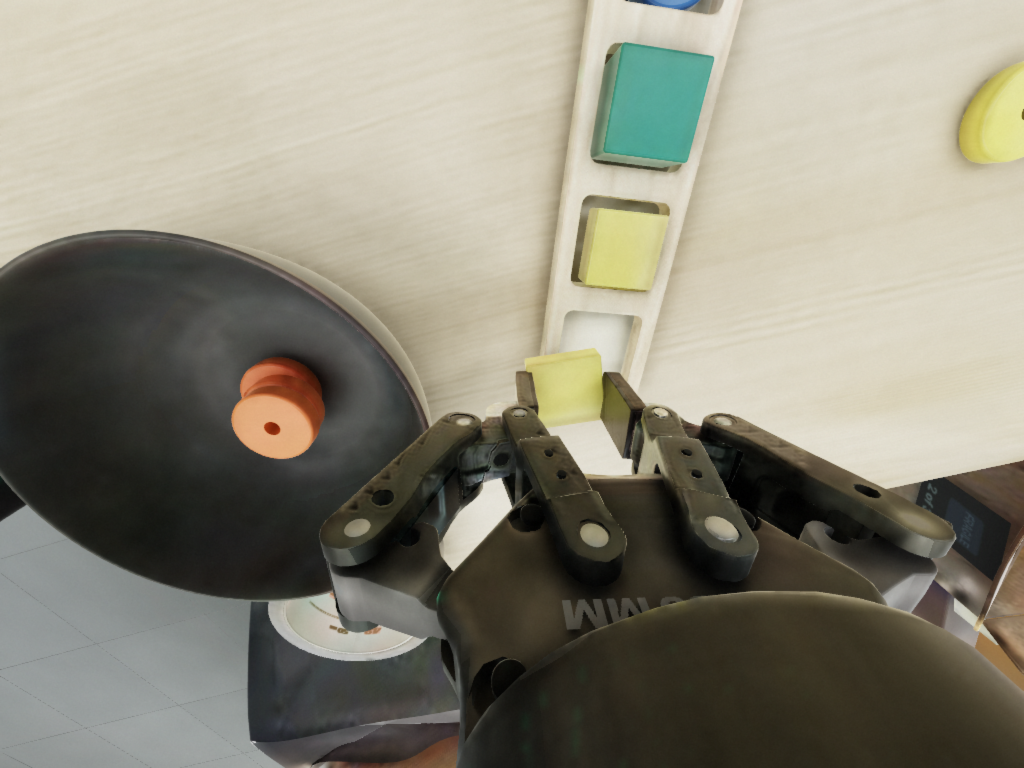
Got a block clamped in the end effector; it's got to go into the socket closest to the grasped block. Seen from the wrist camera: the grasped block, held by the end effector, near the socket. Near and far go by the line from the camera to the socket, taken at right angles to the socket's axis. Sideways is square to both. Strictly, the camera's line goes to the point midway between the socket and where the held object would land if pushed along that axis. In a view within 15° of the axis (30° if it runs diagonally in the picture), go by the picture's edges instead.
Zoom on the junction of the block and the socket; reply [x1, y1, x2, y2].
[370, 170, 670, 470]
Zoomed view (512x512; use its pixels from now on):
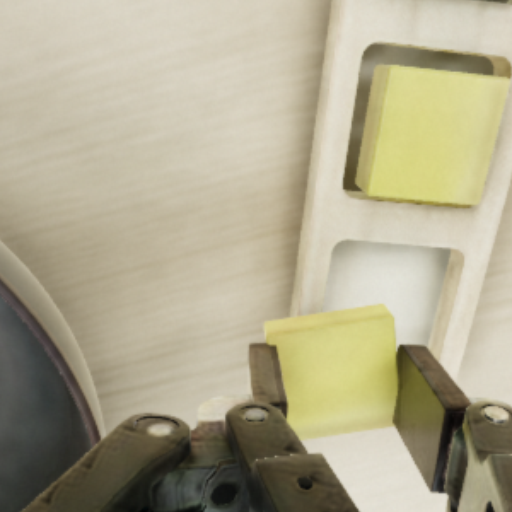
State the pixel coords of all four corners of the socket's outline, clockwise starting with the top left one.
[333, 238], [468, 249], [437, 371], [313, 362]
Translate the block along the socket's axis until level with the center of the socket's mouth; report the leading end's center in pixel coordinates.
[317, 335]
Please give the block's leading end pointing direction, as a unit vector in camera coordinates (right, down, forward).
[-0.03, -0.40, 0.92]
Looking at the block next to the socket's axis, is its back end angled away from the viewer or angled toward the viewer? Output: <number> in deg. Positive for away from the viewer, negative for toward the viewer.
-2
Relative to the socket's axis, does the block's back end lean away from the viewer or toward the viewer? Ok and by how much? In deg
toward, 2°
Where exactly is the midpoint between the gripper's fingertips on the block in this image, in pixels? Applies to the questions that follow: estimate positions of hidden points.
[332, 376]
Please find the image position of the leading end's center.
[329, 365]
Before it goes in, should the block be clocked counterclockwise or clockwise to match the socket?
clockwise
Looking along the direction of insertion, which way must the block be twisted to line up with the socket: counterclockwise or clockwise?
clockwise
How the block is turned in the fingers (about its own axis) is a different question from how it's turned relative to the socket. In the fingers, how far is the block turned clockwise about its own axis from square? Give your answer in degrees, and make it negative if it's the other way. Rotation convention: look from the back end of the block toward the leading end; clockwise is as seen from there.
-10
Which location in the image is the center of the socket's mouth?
[388, 308]
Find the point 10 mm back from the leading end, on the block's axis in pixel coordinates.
[335, 381]
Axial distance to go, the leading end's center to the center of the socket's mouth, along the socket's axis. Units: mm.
21 mm
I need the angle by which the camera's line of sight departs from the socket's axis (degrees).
26°
